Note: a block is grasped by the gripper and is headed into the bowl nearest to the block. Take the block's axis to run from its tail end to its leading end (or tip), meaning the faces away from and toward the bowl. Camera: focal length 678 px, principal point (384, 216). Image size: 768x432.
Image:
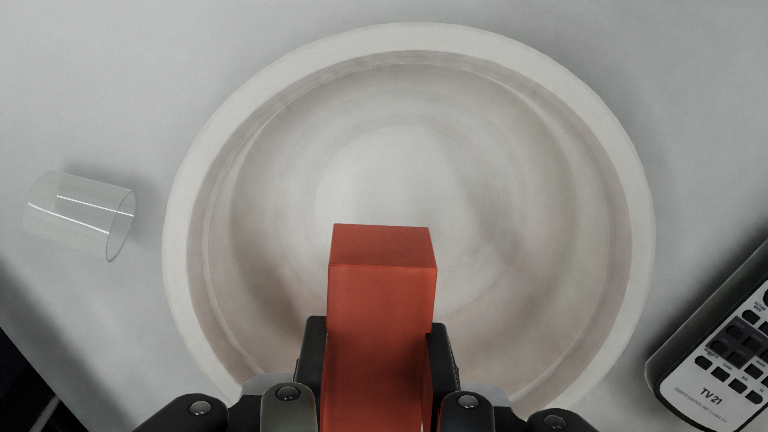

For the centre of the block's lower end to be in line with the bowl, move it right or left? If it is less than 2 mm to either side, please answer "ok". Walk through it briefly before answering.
Leading end at (375, 310), bowl at (411, 275)
Gap along the axis ≈ 1.0 mm
Pushed straight in, it lands at (375, 309)
Its miss has a component of 39.9 px left
Scale that way ≈ 3.14 px/mm
Offset = 39.9 / 3.14 = 12.7 mm
So: Right
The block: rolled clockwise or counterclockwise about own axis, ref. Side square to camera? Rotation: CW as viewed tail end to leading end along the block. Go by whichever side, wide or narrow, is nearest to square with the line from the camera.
Clockwise
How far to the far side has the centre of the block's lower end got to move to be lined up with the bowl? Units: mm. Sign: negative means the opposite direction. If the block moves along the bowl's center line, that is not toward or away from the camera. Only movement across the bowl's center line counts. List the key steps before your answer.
Leading end at (375, 310), bowl at (411, 275)
Gap along the axis ≈ 1.0 mm
Pushed straight in, it lands at (375, 309)
Its miss has a component of 29.5 px to the far side
Scale that way ≈ 2.76 px/mm
Offset = 29.5 / 2.76 = 10.7 mm
So: -10.7
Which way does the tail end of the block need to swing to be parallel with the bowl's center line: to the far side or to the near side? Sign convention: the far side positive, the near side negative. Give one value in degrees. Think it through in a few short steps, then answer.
Leading end at (375, 310)
20 mm back along its center line: (376, 345)
If it were straight, that would be at (377, 345)
The difference has a component of 0.9 px to the near side
At about 2.9 px/mm, that's 0.9 / 2.9 = 0.3 mm
Its tail end leans asin(0.3 / 20) = 1° that way, so its leading end points to the far side
So: 1
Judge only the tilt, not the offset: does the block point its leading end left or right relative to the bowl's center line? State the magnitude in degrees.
Right, 1°
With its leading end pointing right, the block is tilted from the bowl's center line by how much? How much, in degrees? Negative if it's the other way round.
1
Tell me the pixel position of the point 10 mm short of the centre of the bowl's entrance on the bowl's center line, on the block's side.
(414, 291)
